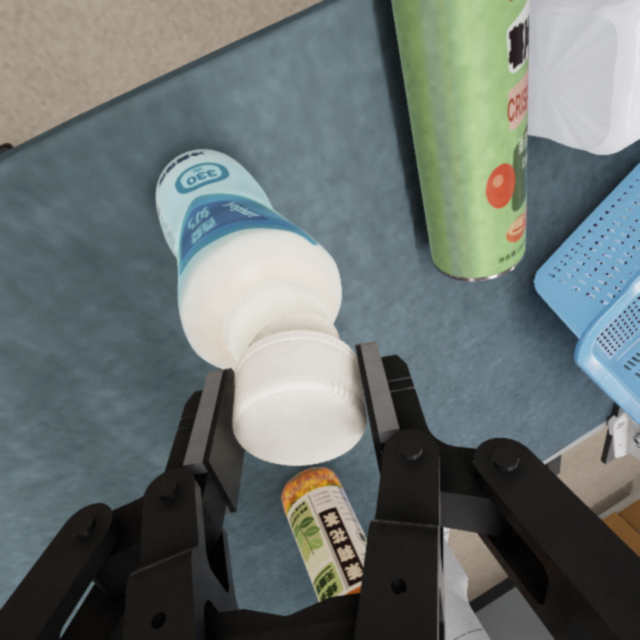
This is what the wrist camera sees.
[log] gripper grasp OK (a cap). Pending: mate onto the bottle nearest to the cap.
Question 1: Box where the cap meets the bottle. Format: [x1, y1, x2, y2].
[210, 220, 420, 430]
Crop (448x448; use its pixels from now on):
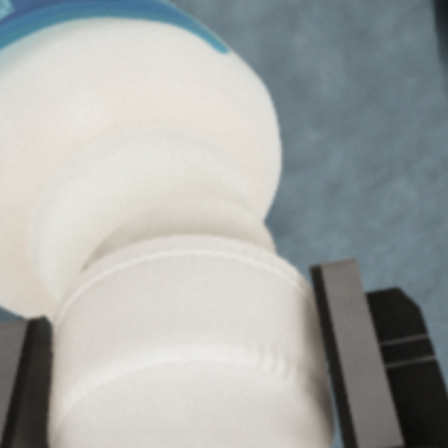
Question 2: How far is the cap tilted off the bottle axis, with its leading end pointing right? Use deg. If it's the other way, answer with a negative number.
19
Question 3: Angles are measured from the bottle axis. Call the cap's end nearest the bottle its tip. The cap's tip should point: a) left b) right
a
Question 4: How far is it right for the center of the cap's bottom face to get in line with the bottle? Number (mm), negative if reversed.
1.6
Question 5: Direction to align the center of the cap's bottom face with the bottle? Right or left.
right
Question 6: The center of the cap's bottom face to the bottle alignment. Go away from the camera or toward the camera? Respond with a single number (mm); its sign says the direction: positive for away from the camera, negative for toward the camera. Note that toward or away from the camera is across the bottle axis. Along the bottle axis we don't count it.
0.8
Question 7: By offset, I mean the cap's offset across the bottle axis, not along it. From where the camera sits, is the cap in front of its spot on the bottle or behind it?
in front
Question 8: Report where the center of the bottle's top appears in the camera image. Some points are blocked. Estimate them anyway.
(177, 290)
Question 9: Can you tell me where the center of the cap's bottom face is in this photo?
(188, 332)
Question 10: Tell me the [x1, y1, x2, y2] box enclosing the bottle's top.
[70, 198, 276, 374]
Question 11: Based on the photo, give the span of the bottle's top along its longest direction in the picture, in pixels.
219 px
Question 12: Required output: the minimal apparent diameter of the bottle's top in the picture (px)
159 px
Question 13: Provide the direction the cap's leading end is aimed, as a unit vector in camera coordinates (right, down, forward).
[-0.07, -0.66, 0.75]
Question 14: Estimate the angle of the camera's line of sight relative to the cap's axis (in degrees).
48 degrees
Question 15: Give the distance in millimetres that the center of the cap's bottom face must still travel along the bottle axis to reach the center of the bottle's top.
9.9 mm
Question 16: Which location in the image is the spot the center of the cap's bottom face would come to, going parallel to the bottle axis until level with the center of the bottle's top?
(167, 292)
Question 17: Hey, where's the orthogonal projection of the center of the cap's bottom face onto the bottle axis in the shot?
(199, 330)
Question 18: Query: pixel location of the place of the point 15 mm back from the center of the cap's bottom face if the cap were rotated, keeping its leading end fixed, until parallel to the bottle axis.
(225, 401)
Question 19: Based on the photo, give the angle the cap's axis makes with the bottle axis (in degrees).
19 degrees
